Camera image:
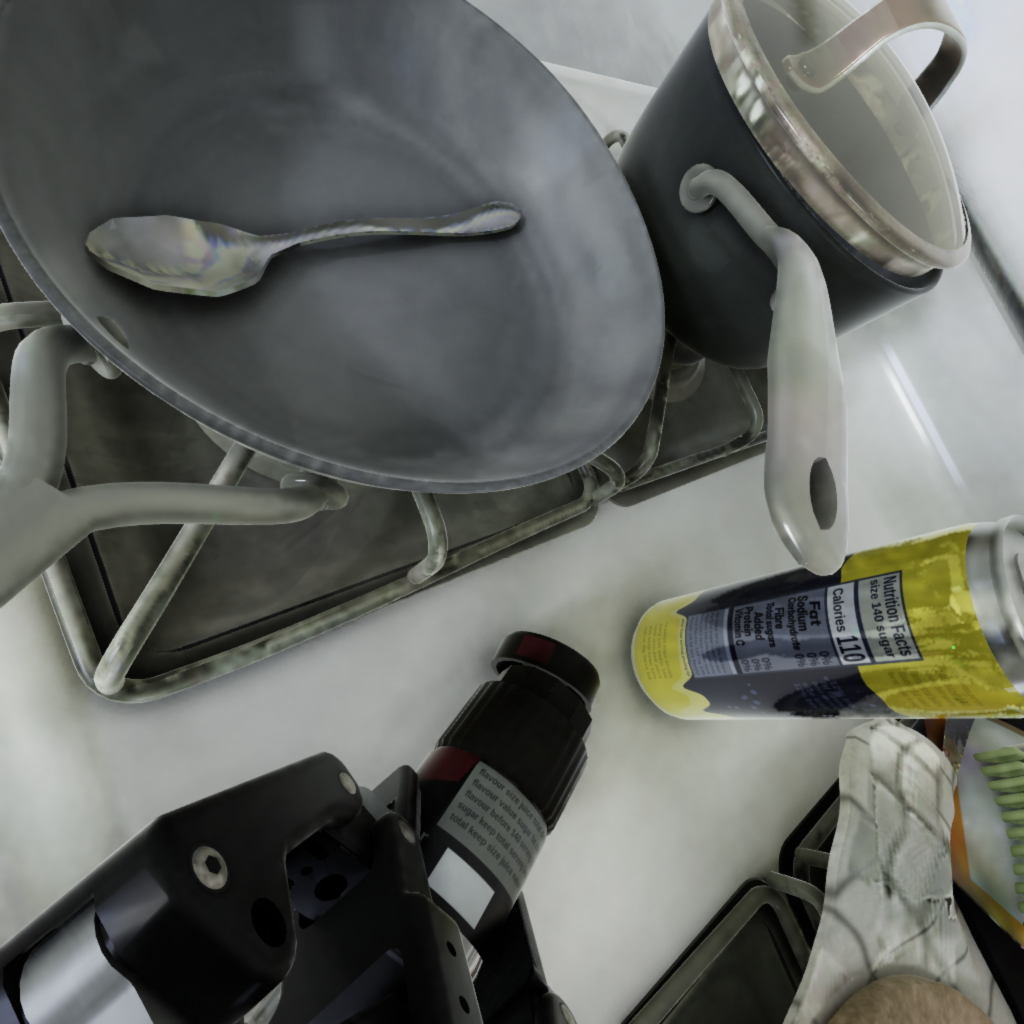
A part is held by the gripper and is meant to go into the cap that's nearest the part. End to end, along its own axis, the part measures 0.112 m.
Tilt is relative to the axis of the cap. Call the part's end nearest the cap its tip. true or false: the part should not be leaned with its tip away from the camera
true

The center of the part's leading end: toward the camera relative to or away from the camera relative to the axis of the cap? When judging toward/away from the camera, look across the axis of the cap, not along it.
Toward

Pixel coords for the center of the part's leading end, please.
(545, 702)

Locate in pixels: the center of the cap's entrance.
(539, 687)

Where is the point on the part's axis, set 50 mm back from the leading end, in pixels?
(459, 838)

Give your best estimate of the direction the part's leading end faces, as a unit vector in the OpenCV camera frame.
[0.52, -0.55, 0.65]

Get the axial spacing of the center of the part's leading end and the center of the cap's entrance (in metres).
0.0099 m

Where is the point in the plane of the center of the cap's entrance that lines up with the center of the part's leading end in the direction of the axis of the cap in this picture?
(556, 676)
